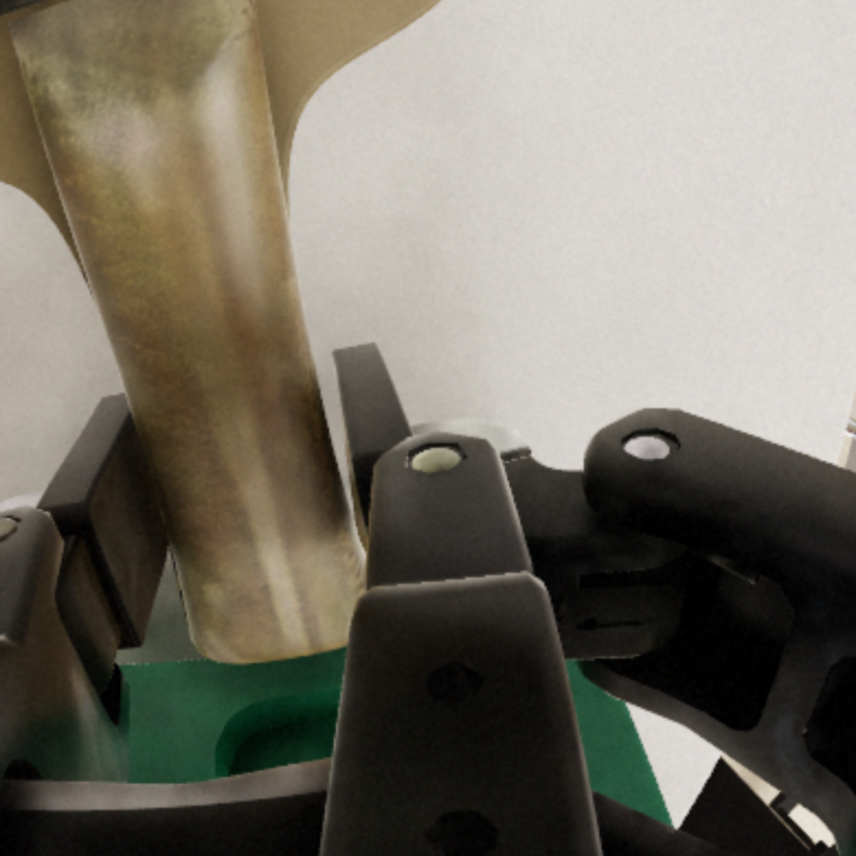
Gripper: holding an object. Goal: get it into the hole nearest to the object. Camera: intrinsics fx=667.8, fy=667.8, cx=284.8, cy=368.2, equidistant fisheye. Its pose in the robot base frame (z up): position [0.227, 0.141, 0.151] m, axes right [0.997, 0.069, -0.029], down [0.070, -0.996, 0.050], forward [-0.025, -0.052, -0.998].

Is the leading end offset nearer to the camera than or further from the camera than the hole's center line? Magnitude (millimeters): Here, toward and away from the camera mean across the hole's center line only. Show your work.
Leading end at (283, 619), hole at (314, 750)
Gap along the axis ≈ 12.9 mm
Pushed straight in, it lands at (293, 658)
Its miss has a component of 94.4 px further from the camera
Scale that way ≈ 4.72 px/mm
Offset = 94.4 / 4.72 = 20.0 mm
Final answer: 20.0 mm further

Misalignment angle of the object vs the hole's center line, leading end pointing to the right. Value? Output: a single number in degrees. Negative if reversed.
0

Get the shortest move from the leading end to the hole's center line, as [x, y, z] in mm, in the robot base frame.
[4.5, -9.0, 17.3]

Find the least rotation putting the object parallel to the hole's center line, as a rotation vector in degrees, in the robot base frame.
[8, 3, -2]

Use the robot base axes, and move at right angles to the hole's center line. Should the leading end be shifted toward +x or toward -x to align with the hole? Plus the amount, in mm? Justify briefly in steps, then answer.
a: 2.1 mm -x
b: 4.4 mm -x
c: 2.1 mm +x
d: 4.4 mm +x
Move to the right ≈ -0.6 mm, along [0.95, 0.29, -0.13]
Move further from the camera ≈ -20.0 mm, along [-0.25, 0.44, -0.86]
x: -0.6 × 0.95 + -20.0 × -0.25 = 4.4 mm
Final answer: d

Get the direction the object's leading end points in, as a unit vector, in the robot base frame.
[0.23, -0.91, -0.35]

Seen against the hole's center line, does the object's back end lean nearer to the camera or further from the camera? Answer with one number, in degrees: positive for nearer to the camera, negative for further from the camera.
-9
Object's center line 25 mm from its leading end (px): (253, 504)
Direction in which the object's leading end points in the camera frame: [0.18, 0.90, 0.40]
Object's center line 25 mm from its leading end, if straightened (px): (258, 519)
